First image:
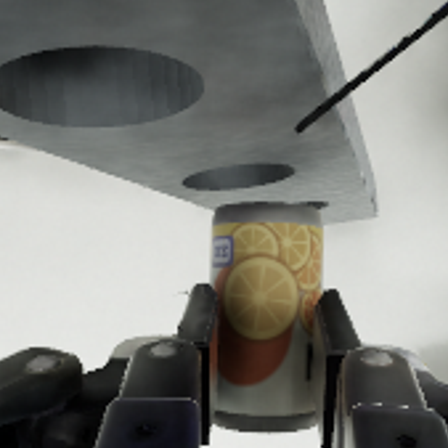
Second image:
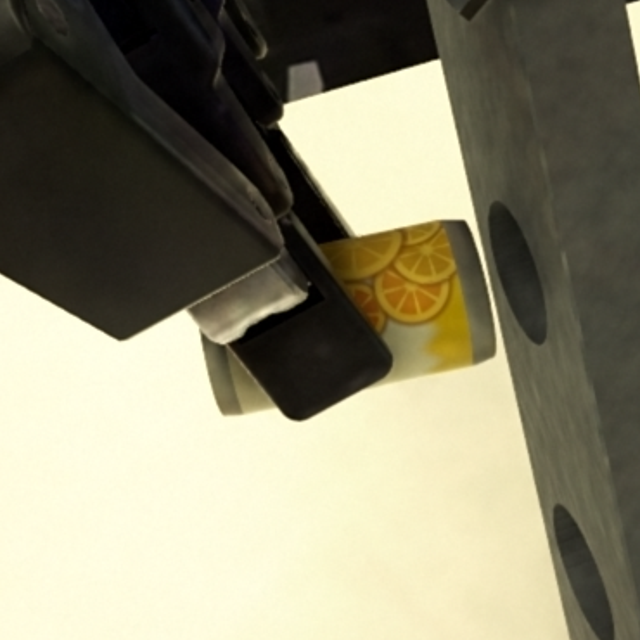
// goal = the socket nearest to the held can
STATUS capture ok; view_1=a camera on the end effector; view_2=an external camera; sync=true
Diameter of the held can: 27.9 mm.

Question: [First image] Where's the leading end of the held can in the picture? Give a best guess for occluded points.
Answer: (267,210)

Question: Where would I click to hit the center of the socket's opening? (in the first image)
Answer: (238,178)

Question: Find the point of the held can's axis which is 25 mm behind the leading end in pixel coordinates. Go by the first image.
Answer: (265,312)

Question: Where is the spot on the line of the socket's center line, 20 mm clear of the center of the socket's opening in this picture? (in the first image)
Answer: (248,256)

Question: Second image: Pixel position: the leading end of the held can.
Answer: (479,287)

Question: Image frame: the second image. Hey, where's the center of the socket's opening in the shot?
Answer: (516,272)

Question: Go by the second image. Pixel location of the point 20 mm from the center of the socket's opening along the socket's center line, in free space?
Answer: (419,301)

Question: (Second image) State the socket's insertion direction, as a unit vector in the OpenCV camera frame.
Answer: [0.95, -0.26, 0.15]

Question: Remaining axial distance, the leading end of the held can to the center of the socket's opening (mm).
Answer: 9.5 mm

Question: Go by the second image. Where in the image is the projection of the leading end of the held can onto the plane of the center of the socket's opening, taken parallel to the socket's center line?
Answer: (526,273)

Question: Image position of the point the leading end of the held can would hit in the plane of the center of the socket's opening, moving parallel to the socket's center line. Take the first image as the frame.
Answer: (262,172)

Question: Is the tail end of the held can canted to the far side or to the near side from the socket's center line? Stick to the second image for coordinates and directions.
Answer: Far side

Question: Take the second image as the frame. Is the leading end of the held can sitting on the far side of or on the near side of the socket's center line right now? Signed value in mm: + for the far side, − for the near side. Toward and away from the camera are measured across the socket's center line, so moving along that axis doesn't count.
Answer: -6.9

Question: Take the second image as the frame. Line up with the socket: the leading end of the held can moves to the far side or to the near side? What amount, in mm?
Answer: 6.9 mm to the far side
